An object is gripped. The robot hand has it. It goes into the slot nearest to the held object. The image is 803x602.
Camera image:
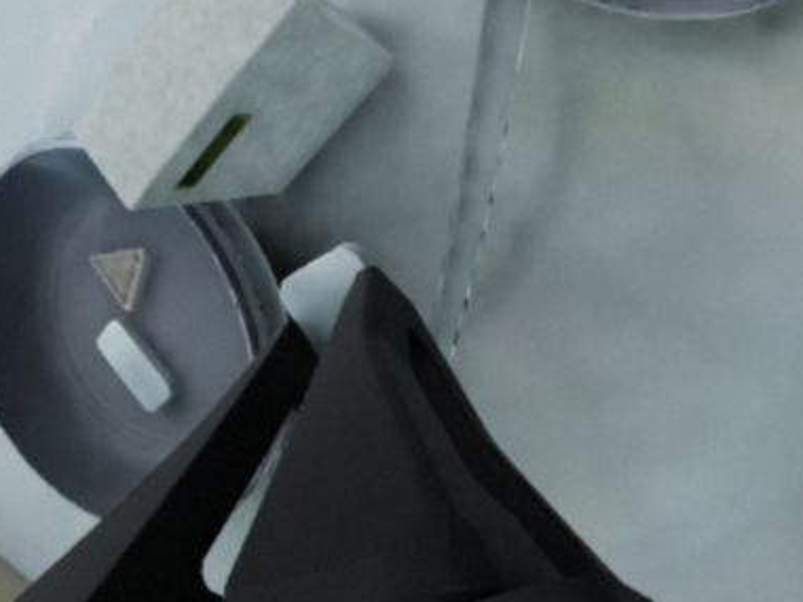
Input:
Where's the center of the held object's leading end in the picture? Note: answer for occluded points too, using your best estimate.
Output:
(314, 261)
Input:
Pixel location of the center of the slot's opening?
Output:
(212, 152)
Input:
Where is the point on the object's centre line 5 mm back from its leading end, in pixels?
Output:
(327, 282)
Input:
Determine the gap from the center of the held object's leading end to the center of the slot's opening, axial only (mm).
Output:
34 mm
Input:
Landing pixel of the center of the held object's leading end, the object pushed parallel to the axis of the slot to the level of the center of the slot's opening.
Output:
(209, 144)
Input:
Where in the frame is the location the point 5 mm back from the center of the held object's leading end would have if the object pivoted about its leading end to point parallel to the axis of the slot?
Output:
(330, 279)
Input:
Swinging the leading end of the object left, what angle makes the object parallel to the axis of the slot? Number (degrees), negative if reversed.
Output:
11
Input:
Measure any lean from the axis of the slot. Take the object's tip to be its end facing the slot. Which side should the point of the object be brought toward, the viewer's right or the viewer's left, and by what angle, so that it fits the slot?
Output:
The viewer's left, 11°
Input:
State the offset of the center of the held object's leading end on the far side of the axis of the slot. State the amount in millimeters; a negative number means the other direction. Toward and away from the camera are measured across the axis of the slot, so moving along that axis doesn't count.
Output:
-5
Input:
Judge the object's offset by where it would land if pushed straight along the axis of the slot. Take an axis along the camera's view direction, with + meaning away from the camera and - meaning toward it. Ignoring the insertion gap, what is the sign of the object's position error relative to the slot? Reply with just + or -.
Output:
-
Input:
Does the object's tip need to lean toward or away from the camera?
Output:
It needs to lean away from the camera.
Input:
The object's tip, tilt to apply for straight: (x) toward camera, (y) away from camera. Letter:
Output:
y
